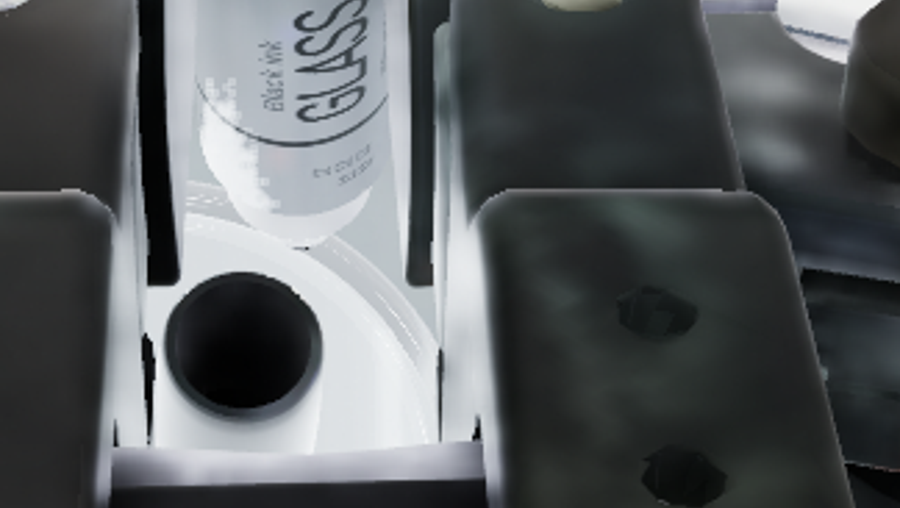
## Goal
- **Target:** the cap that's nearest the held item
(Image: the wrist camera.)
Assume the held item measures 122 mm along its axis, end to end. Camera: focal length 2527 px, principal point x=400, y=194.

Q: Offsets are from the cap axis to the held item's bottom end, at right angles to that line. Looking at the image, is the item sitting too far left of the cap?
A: No
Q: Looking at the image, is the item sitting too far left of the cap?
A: No
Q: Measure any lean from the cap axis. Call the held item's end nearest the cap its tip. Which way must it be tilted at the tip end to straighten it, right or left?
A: left
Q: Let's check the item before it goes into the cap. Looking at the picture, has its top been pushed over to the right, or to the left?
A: Left
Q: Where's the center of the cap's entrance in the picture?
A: x=243, y=344
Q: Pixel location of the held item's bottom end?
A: x=300, y=242
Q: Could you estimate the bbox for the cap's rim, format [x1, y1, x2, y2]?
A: [174, 281, 311, 408]
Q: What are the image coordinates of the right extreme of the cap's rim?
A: x=310, y=353
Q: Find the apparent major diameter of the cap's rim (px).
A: 136
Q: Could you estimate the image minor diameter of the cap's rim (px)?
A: 127
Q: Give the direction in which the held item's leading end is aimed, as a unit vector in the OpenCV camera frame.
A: [-0.03, 0.40, 0.92]
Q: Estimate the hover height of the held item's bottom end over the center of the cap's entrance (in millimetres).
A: 27.6
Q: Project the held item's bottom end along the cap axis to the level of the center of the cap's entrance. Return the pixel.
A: x=283, y=348
